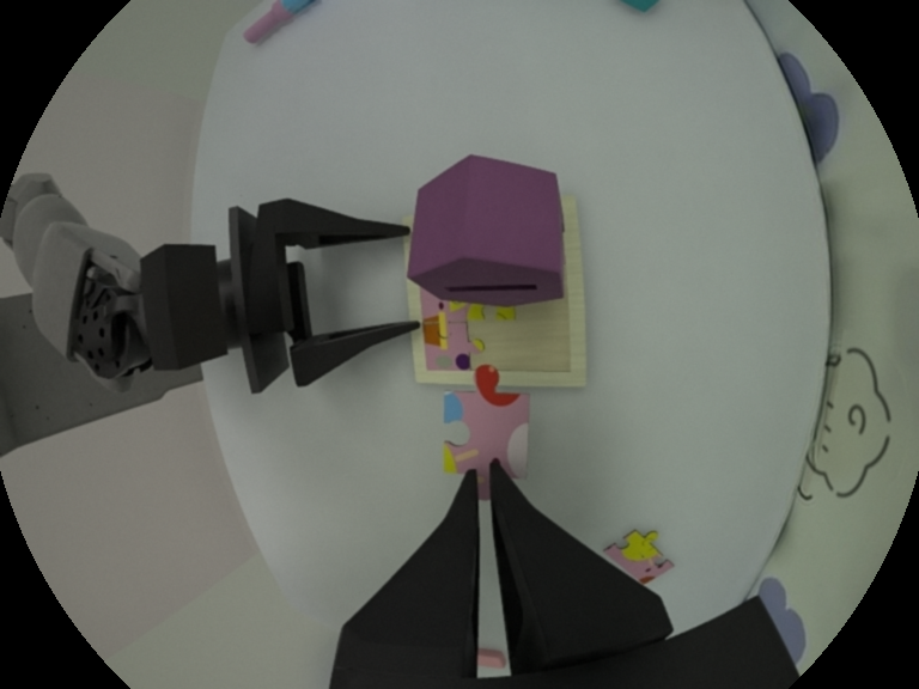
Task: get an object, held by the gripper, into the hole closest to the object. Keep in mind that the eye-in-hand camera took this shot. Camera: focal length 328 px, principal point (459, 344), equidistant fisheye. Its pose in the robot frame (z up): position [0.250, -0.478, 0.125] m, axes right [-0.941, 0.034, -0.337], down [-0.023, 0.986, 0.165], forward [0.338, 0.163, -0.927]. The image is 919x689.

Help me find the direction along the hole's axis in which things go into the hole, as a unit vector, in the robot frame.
[0.00, -0.96, -0.29]

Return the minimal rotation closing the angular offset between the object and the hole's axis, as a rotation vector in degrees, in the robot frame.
[4, 1, -3]

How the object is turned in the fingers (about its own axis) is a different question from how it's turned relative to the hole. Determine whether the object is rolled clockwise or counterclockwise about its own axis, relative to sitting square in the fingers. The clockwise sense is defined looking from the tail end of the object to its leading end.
counterclockwise

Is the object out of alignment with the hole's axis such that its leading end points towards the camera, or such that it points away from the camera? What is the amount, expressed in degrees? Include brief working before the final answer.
If it were straight, the object would be seen about 86° from end-on
It's seen about 90° from end-on
Its tail end leans 90 - 86 = 4° away from the camera, so its leading end points towards the camera
=> towards, 4°

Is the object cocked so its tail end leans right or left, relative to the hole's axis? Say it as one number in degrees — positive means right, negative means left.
+4

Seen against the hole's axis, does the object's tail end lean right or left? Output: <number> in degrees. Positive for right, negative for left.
+4

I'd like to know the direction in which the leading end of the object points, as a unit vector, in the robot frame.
[0.05, -0.97, -0.22]

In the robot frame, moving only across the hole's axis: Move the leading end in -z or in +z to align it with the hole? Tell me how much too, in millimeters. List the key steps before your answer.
Move right ≈ 0.0 mm, along [-0.97, 0.08, -0.25]
Move away from the camera ≈ 3.1 mm, along [0.26, 0.28, -0.92]
z: 0.0 × -0.25 + 3.1 × -0.92 = -2.9 mm
=> -z, 2.9 mm

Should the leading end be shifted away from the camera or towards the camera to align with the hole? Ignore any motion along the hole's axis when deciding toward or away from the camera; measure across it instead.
away

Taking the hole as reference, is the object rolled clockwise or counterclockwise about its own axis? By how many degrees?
clockwise, 5°
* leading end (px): (486, 364)
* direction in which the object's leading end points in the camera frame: [0.00, -1.00, 0.07]
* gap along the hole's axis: 27.8 mm
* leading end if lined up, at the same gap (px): (486, 364)
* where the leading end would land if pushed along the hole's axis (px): (490, 285)
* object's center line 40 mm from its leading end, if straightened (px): (478, 479)
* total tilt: 5°
